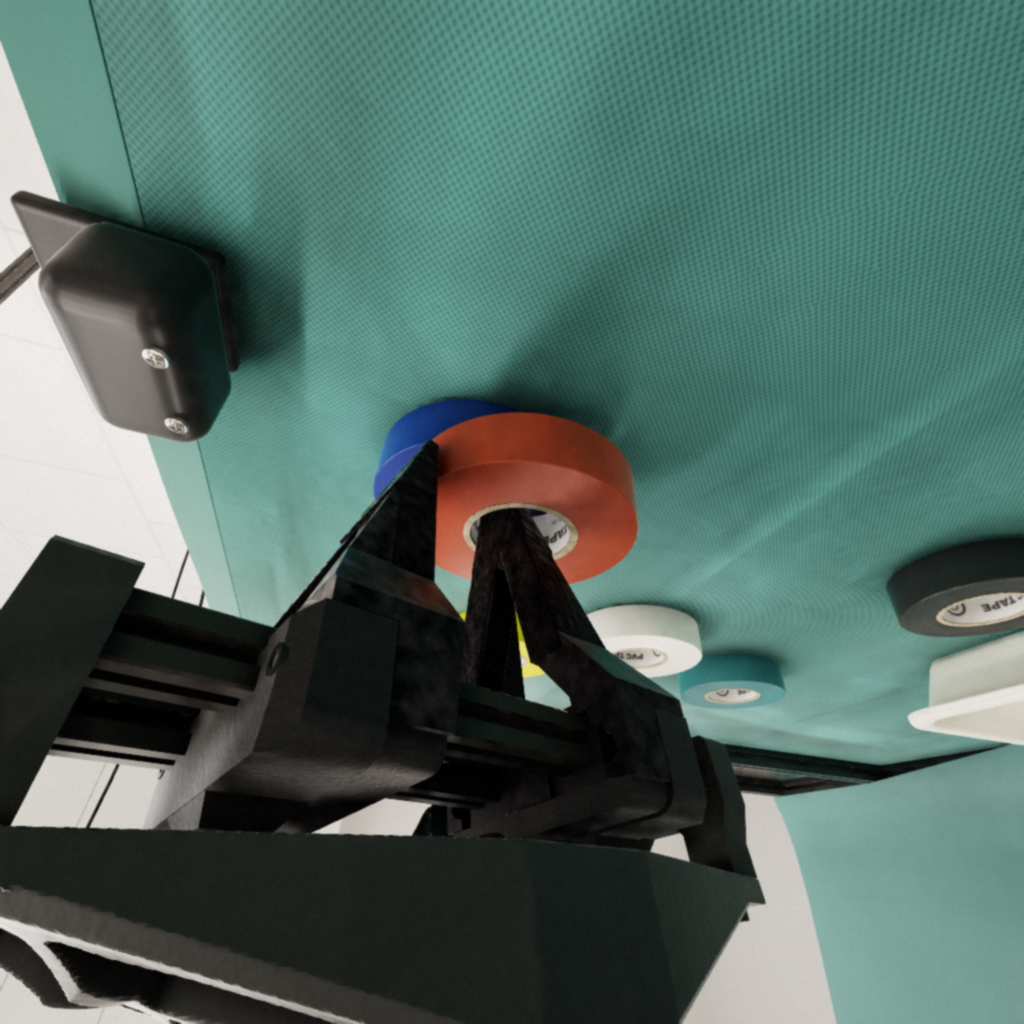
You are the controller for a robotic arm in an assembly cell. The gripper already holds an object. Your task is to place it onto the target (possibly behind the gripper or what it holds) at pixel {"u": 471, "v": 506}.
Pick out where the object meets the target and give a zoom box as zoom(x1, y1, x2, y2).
zoom(270, 90, 900, 720)
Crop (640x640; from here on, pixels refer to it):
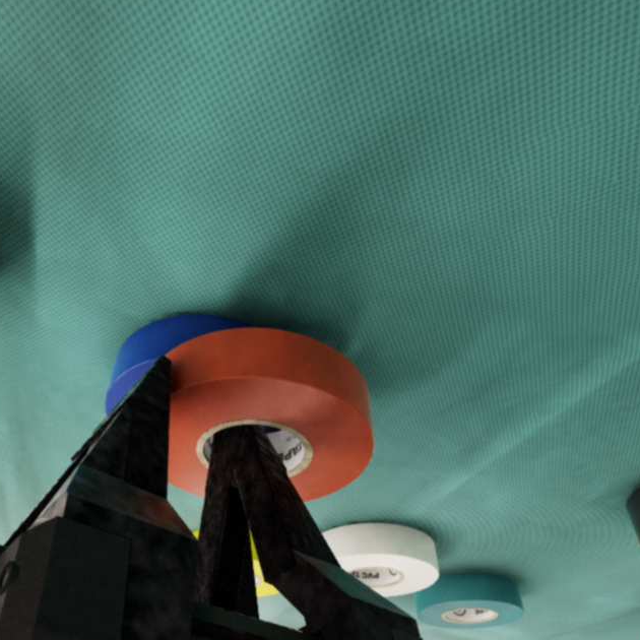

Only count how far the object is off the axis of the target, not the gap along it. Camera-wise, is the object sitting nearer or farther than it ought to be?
nearer

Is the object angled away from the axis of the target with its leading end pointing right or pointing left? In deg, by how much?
1 degree left

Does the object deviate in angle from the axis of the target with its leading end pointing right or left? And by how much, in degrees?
1 degree left

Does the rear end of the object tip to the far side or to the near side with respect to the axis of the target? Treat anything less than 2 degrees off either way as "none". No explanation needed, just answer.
none

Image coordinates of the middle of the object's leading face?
x=256, y=407

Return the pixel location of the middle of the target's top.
x=204, y=423

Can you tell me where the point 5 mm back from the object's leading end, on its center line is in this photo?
x=255, y=418

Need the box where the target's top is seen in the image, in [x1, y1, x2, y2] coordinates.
[103, 354, 304, 473]

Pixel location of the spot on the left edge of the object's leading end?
x=145, y=397

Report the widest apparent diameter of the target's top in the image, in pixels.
202

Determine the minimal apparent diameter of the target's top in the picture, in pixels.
116

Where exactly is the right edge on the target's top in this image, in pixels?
x=303, y=432

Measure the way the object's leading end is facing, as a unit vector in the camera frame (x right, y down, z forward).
[0.05, -0.82, 0.57]

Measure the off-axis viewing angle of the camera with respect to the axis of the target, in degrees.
55

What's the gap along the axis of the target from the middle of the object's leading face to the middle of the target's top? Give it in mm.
2.4 mm

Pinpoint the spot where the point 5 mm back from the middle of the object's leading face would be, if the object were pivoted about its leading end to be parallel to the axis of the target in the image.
x=255, y=418

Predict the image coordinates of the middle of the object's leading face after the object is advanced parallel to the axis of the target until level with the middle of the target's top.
x=256, y=401

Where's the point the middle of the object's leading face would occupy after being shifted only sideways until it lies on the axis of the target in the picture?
x=203, y=428
